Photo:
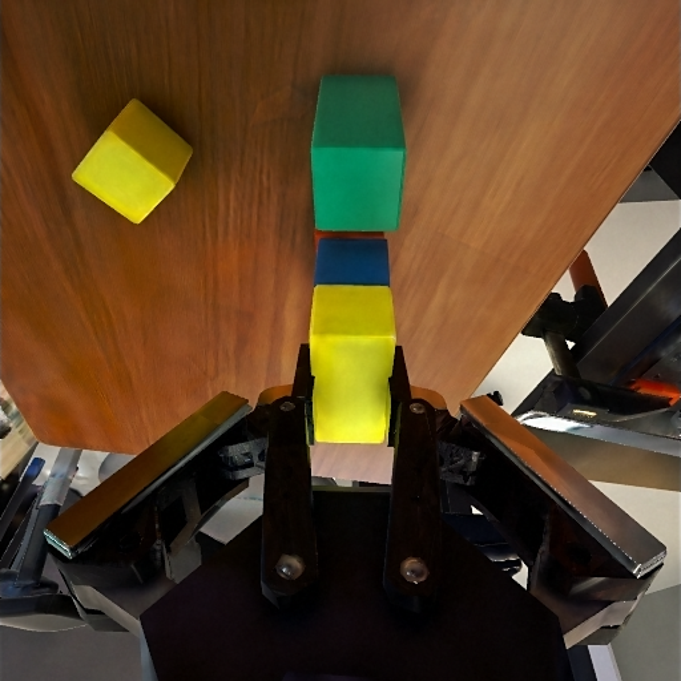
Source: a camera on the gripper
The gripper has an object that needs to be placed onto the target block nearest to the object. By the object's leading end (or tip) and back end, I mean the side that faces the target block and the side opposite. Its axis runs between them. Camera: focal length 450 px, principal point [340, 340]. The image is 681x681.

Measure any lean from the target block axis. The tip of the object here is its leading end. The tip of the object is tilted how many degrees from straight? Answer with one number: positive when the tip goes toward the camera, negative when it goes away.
-6°
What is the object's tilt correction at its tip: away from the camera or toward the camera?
The tip needs 6° toward the camera.
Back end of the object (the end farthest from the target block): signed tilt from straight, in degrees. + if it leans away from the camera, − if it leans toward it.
-6°
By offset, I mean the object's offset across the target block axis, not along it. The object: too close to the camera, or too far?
Too close
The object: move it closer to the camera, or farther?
Farther
